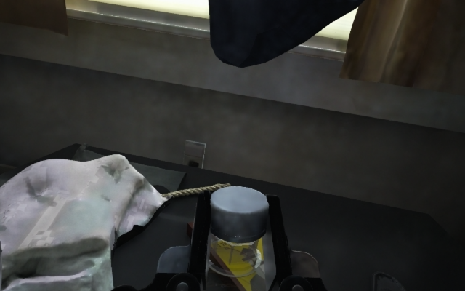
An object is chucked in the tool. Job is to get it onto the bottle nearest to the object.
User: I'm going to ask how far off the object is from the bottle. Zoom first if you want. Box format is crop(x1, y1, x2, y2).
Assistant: crop(190, 180, 290, 280)
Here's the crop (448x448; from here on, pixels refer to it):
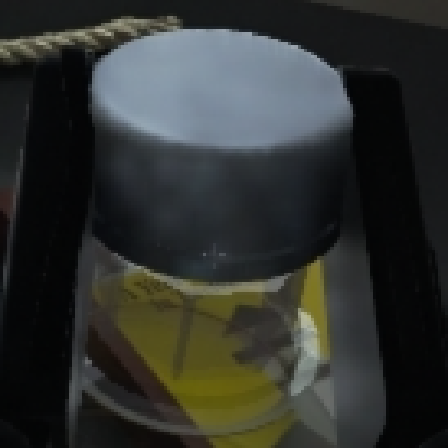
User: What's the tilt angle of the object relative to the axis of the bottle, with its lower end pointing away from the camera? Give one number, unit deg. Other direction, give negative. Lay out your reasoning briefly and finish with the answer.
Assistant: Lower end at (211, 200)
10 mm back along its center line: (217, 117)
If it were straight, that would be at (227, 120)
The difference has a component of 1.0 px away from the camera
At about 4.92 px/mm, that's 1.0 / 4.92 = 0.2 mm
Its tail end leans asin(0.2 / 10) = 1° that way, so its lower end points towards the camera
=> -1
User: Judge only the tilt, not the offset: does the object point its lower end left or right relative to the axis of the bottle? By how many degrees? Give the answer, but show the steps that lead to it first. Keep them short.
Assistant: Lower end at (211, 200)
10 mm back along its center line: (217, 117)
If it were straight, that would be at (227, 120)
The difference has a component of 9.9 px left
At about 9.59 px/mm, that's 9.9 / 9.59 = 1.0 mm
Its tail end leans asin(1.0 / 10) = 6° that way, so its lower end points right
=> Right, 6°
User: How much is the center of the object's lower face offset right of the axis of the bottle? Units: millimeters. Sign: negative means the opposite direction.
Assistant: 0.2
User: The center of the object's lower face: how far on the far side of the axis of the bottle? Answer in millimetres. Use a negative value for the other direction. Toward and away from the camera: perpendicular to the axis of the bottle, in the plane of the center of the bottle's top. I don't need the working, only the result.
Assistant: 1.5
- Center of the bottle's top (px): (204, 225)
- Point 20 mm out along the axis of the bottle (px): (236, 60)
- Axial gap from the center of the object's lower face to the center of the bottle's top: 2.1 mm
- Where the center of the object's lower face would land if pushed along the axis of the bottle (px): (208, 217)
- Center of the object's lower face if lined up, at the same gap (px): (207, 208)
